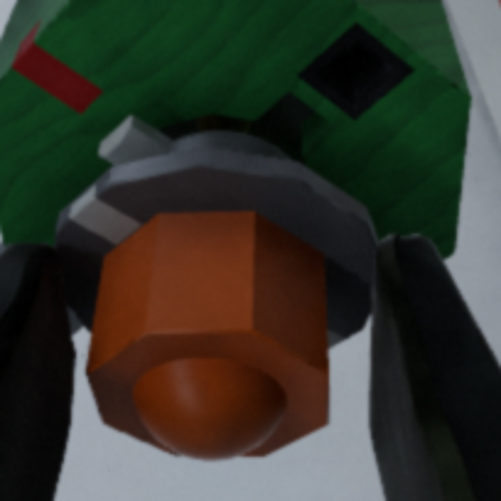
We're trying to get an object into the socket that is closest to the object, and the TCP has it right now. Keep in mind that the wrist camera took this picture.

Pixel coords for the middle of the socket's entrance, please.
(220, 189)
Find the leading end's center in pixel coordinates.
(221, 187)
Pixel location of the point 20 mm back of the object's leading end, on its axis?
(214, 310)
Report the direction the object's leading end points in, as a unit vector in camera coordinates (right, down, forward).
[0.06, -0.70, 0.71]
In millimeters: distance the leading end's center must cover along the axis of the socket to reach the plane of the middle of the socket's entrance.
3.5 mm
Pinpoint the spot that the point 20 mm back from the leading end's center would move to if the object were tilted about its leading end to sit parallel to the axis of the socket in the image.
(216, 296)
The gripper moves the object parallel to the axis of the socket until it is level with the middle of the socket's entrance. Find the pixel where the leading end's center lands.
(222, 170)
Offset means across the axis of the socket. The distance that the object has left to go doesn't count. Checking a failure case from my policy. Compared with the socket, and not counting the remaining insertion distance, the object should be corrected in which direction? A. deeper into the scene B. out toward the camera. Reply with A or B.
A
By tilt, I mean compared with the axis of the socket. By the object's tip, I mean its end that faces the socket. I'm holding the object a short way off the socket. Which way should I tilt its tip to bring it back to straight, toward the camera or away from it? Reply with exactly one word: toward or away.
away
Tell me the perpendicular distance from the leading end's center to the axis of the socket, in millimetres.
3.3
